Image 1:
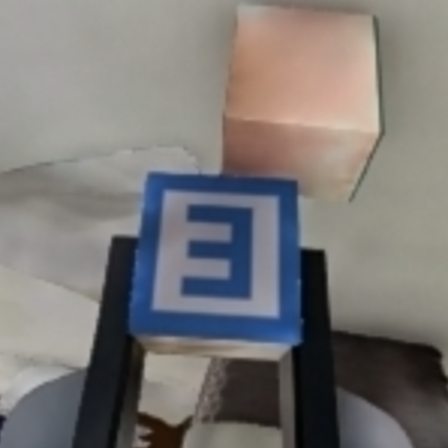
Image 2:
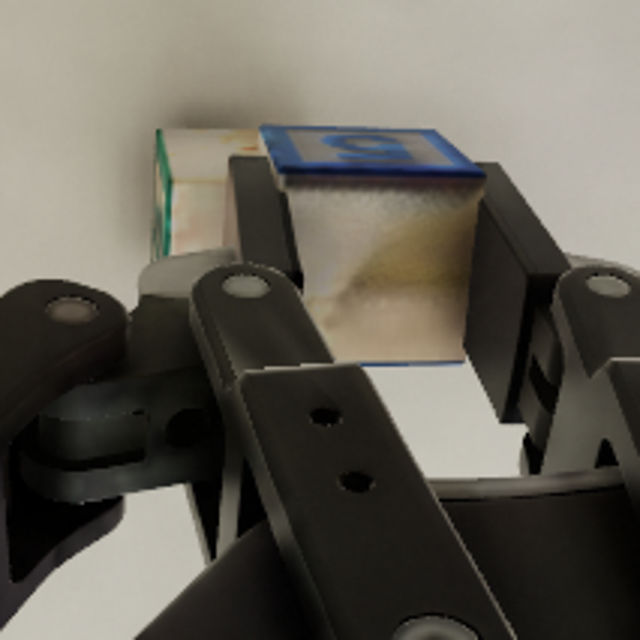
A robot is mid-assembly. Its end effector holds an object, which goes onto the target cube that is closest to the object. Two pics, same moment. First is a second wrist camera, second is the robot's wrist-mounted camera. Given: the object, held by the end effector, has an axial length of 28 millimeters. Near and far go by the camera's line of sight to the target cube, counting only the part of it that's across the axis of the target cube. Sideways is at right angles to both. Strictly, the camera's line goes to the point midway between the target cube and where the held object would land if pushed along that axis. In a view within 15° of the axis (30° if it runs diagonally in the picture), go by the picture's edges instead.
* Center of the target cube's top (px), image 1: (293, 164)
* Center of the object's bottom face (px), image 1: (221, 200)
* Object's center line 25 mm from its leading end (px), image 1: (214, 329)
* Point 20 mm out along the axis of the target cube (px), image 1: (289, 264)
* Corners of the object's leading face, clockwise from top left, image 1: (146, 170), (298, 178), (283, 225), (158, 218)
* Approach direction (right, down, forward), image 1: [0.12, -0.81, 0.58]
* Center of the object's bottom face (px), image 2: (342, 213)
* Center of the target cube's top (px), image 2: (250, 263)
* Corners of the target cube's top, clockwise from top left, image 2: (165, 180), (344, 181), (328, 339), (159, 341)
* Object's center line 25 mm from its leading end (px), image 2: (372, 264)
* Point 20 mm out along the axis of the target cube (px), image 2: (269, 319)
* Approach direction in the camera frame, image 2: [-0.09, -0.25, 0.96]
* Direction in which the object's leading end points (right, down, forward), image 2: [-0.04, -0.15, 0.99]
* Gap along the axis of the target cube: 4.3 mm
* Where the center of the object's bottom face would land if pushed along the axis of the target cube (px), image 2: (336, 203)
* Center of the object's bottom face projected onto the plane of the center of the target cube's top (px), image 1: (223, 181)
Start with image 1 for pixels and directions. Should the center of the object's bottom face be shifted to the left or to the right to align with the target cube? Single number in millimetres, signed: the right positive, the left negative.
13.8
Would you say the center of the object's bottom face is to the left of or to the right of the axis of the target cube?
Left
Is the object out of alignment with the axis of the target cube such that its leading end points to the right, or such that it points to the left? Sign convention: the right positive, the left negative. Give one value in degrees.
-3.5
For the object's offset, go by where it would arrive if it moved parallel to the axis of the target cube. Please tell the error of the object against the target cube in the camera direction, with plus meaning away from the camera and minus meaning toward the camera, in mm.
+10.2 mm
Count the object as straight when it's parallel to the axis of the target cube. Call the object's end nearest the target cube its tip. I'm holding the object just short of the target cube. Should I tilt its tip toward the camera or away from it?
Away from the camera.
